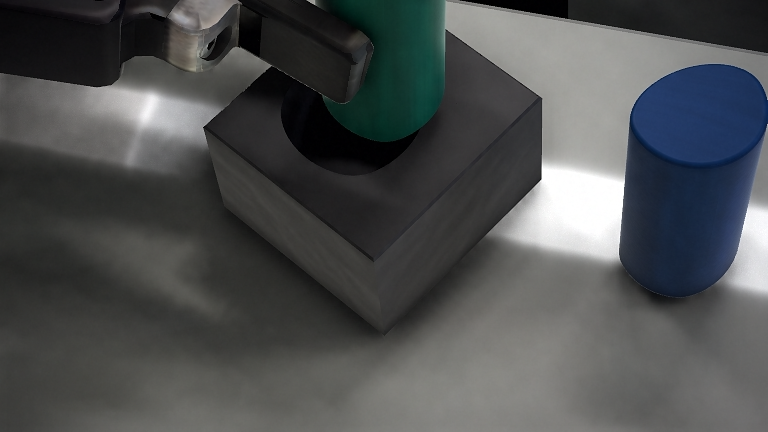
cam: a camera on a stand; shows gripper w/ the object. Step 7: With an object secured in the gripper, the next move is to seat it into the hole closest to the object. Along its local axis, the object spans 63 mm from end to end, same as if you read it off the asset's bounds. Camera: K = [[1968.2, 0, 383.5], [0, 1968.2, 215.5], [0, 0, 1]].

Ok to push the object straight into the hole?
No. Tilt the object's back end 3° left and 3° toward the camera, pivoting on its bottom. Shift the object 7.3 mm left. Then push it straight in.
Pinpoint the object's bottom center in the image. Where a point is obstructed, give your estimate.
[383, 92]
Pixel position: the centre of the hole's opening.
[353, 112]
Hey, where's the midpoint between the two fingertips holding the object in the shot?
[397, 16]
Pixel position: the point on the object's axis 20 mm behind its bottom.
[381, 37]
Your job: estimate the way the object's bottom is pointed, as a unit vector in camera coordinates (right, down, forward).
[0.02, 0.55, 0.83]
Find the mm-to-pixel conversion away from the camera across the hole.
3.7
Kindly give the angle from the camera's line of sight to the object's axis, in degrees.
37°
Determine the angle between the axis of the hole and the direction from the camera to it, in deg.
33°
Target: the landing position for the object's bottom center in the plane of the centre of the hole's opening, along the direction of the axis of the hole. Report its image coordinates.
[384, 107]
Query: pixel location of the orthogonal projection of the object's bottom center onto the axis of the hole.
[351, 98]
